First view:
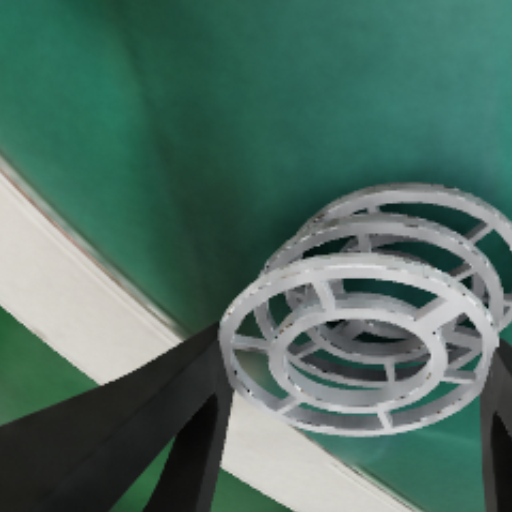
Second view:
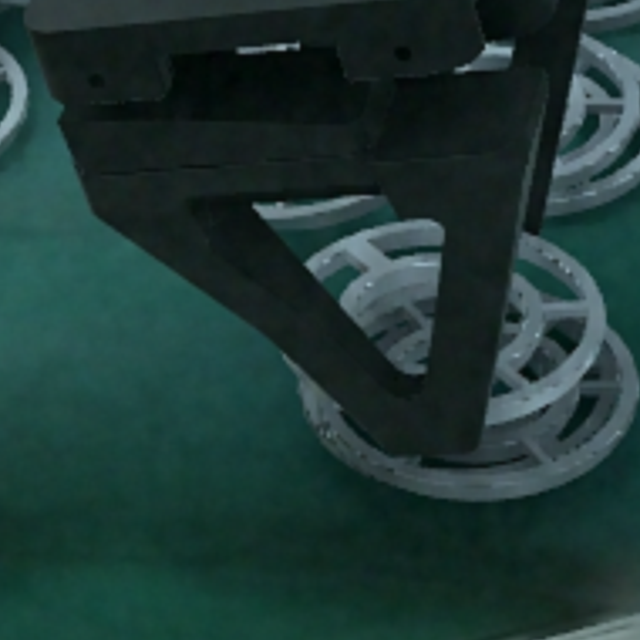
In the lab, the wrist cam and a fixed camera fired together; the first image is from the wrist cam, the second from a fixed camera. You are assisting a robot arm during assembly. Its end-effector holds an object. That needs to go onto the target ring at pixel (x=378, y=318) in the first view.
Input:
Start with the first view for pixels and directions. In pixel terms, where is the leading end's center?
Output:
[357, 348]
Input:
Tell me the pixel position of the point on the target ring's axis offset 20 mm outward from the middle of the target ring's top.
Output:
[377, 398]
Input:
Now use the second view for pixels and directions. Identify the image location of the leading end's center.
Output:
[439, 334]
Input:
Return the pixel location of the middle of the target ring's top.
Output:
[475, 381]
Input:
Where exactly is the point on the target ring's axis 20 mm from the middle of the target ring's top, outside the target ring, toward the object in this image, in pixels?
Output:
[476, 284]
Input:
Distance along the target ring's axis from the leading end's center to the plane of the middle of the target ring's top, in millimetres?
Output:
12.1 mm
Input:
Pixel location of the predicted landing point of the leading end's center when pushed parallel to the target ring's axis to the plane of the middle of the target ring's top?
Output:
[439, 392]
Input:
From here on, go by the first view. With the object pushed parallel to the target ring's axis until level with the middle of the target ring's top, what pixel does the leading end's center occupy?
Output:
[359, 301]
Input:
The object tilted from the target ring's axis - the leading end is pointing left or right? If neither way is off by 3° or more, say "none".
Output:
none
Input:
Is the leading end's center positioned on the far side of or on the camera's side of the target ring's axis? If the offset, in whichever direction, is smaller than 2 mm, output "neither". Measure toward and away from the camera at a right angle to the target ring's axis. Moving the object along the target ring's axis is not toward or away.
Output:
camera's side
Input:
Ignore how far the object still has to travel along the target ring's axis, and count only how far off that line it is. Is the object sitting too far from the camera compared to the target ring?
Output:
No
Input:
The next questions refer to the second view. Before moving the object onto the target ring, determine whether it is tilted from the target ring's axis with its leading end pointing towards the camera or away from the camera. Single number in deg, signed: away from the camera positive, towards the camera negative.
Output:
-1
